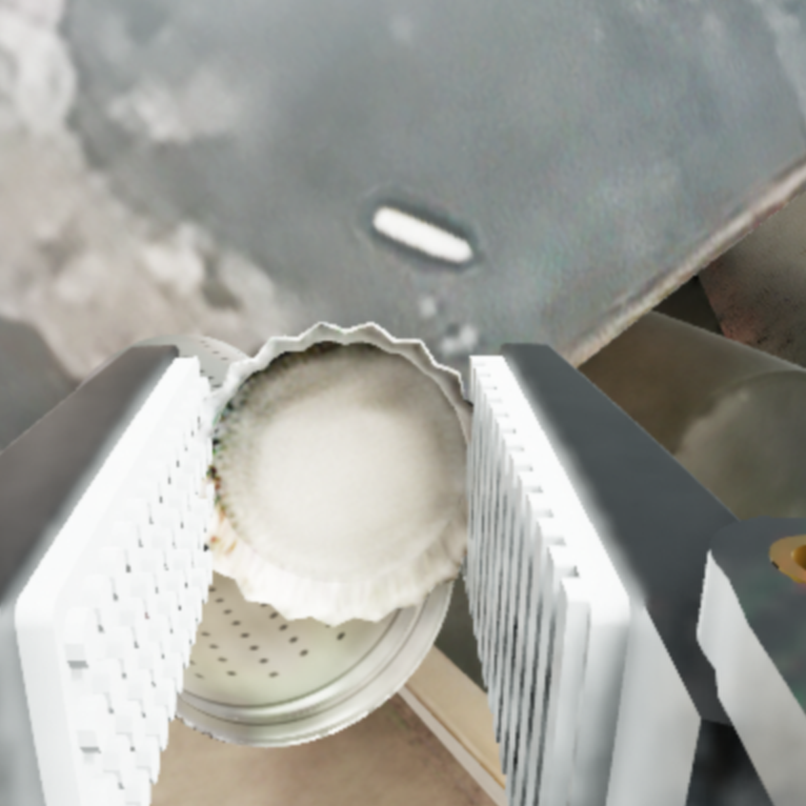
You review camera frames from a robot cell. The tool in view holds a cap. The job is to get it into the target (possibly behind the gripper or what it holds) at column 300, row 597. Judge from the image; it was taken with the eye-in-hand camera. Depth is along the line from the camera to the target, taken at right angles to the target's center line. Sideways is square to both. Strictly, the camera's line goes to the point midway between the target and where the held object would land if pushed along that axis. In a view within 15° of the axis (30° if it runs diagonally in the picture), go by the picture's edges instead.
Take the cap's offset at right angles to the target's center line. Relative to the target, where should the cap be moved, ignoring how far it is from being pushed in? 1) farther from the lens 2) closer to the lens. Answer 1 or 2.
1
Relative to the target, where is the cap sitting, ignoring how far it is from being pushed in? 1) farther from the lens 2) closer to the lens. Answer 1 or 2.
2
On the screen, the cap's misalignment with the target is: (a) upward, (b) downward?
(a) upward
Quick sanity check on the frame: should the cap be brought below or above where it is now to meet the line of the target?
Below
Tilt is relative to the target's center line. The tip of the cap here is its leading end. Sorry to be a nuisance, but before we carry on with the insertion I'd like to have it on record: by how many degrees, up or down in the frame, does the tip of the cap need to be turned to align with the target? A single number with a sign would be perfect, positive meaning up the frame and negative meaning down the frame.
-18°
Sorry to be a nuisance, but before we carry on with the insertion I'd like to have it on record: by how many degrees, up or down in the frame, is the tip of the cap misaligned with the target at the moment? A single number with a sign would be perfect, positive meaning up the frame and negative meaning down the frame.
+18°
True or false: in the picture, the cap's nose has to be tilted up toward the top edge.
False
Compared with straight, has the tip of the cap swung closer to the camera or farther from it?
farther
